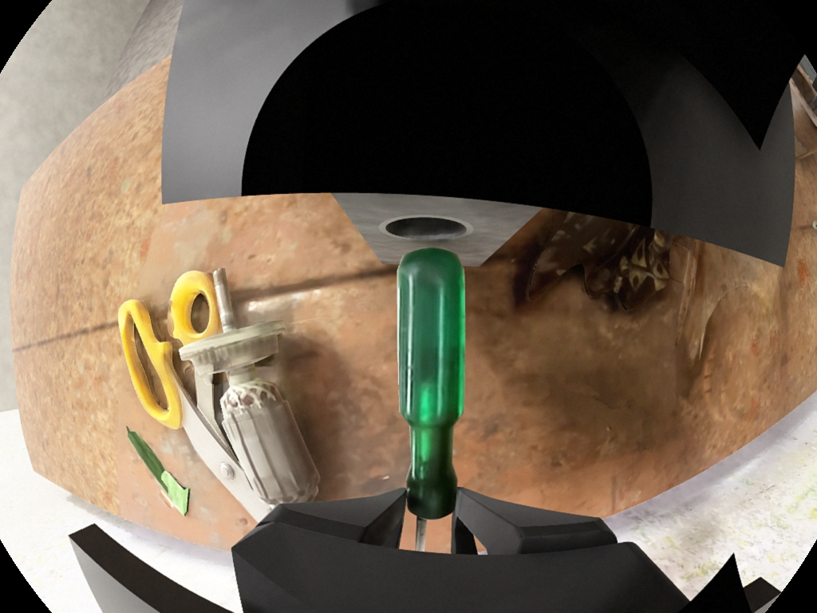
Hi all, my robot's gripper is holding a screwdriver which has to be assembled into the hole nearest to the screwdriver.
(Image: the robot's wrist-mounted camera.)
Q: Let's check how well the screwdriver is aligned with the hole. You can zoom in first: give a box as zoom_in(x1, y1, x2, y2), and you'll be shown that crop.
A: zoom_in(200, 60, 580, 440)
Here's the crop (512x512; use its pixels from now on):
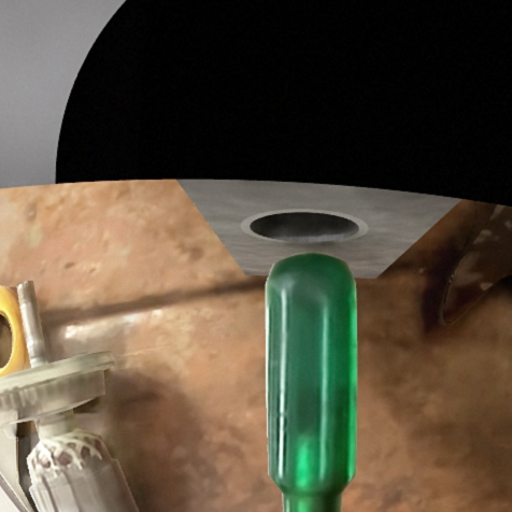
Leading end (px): (310, 254)
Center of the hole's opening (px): (304, 228)
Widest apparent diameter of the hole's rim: 110 px
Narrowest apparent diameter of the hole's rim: 30 px
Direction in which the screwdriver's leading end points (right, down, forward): [0.00, -1.00, 0.06]
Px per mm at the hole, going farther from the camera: 1.1
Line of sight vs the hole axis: 74.4°
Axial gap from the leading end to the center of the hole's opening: 0.4 cm
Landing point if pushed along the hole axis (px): (310, 240)
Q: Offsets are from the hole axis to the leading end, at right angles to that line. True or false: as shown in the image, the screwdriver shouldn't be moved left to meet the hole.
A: False
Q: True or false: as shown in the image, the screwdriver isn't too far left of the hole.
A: True
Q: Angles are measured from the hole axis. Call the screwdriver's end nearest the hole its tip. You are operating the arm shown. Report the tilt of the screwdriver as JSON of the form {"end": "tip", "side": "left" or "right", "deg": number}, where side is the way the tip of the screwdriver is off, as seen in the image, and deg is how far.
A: {"end": "tip", "side": "left", "deg": 1.7}
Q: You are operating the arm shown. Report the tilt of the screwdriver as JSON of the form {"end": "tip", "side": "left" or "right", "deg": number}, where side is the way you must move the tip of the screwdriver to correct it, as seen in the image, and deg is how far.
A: {"end": "tip", "side": "right", "deg": 1.7}
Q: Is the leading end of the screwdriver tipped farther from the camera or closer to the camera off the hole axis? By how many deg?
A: Farther, 1.5°
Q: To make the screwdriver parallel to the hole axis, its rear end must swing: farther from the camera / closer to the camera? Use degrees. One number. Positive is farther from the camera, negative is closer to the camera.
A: +1.5
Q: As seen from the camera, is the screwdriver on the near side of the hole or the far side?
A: far
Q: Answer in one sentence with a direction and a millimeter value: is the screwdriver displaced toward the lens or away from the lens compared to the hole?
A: It is displaced 11 mm away from the lens.
